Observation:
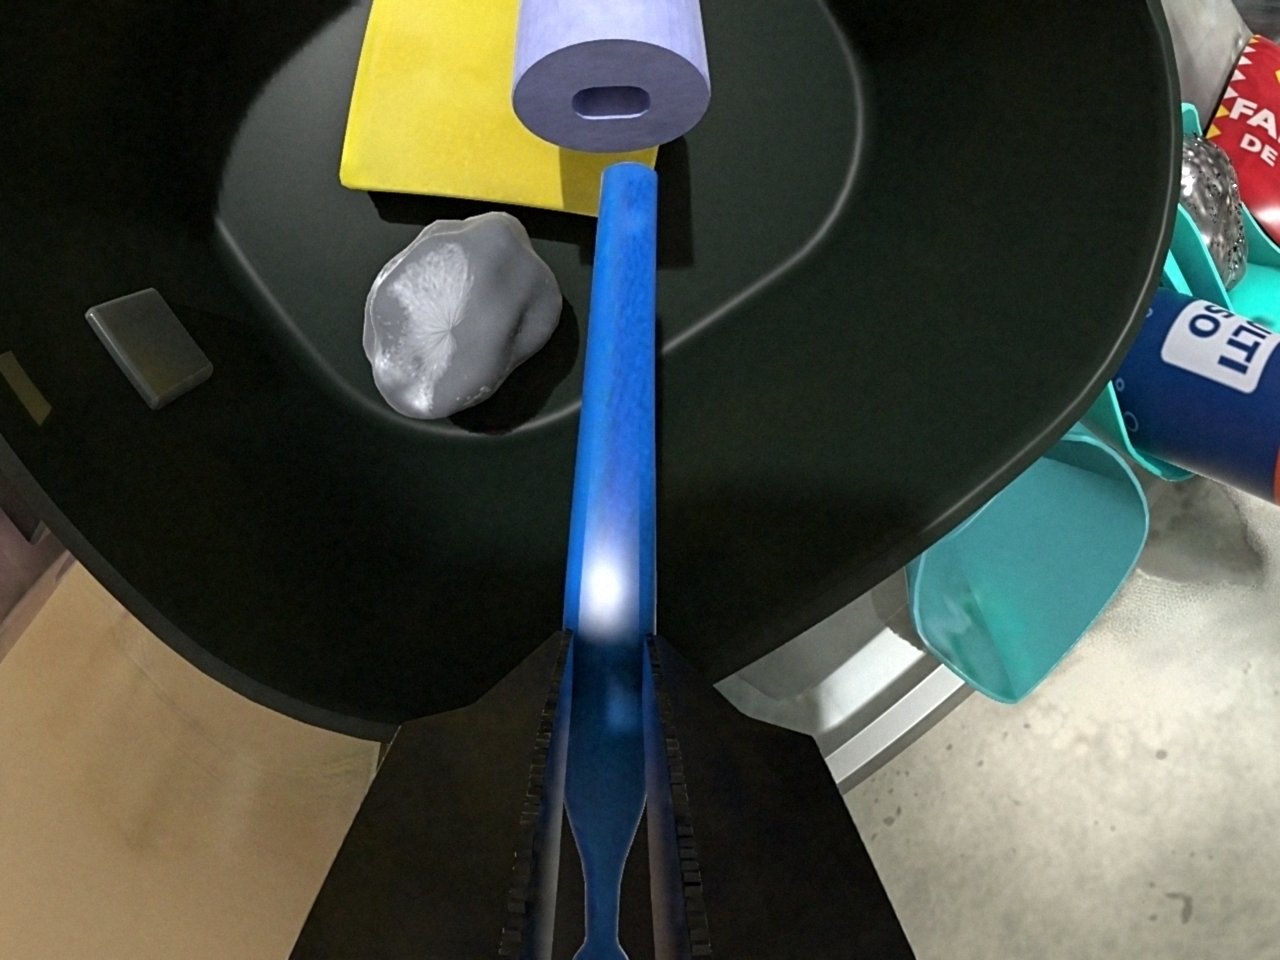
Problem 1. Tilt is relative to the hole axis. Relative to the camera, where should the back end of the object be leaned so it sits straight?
Away from the camera

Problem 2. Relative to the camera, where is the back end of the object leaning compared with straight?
Toward the camera

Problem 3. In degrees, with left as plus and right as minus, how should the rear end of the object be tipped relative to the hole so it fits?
-4°

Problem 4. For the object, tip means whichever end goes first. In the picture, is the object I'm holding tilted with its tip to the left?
No

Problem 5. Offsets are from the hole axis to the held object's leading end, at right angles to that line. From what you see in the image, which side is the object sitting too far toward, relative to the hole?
The right

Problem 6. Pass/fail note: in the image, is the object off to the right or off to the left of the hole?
Off to the right

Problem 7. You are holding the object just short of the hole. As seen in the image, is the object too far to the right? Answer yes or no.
Yes
